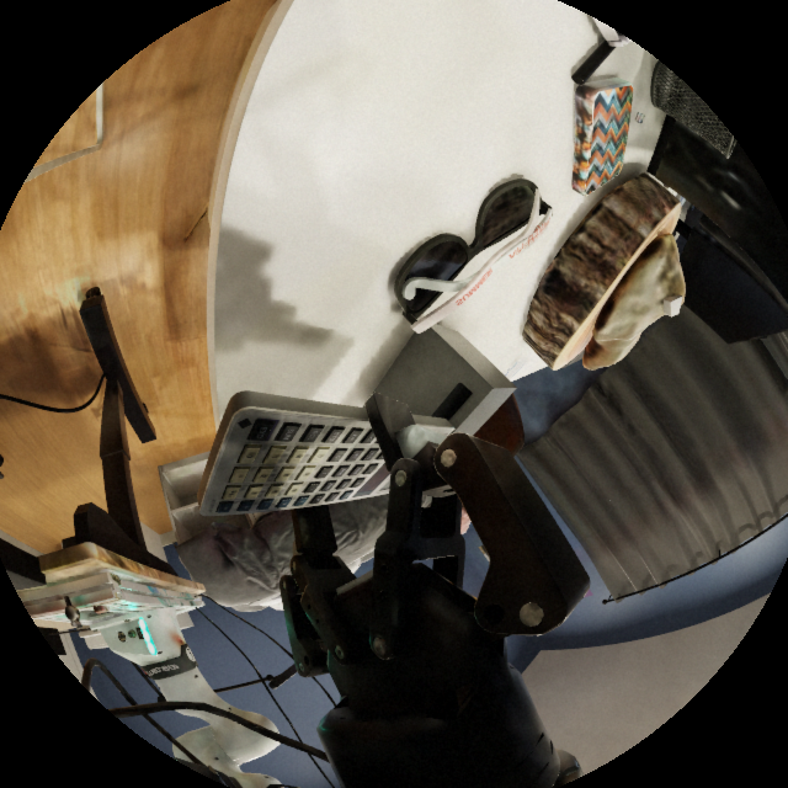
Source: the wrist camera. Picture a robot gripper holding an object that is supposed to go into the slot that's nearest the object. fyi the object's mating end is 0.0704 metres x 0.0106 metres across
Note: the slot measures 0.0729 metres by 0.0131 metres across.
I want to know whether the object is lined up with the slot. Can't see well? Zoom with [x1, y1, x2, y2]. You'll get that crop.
[160, 240, 530, 610]
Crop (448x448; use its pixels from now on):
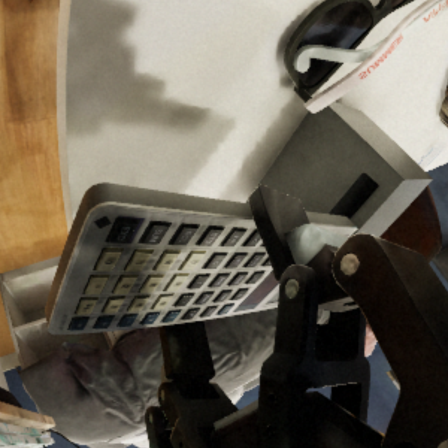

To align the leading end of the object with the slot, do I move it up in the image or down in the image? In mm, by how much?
20.9 mm up

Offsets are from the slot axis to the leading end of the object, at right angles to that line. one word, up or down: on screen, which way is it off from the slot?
down

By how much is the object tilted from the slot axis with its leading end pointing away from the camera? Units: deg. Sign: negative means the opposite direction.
+3

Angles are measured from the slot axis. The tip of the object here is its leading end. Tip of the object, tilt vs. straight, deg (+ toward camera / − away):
-3°

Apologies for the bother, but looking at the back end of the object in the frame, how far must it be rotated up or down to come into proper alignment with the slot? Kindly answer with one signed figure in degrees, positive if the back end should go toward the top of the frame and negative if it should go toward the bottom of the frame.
-8°

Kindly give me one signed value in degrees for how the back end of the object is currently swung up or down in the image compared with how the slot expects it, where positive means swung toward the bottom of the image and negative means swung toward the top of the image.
-8°
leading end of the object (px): (310, 264)
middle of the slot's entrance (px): (335, 220)
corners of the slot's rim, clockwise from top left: (364, 170), (379, 185), (308, 264), (296, 250)
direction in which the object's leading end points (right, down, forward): [0.62, 0.13, 0.77]
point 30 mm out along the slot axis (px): (307, 226)
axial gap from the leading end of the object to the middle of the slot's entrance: 29.8 mm
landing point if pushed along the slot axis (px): (337, 254)
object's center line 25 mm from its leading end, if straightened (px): (282, 274)
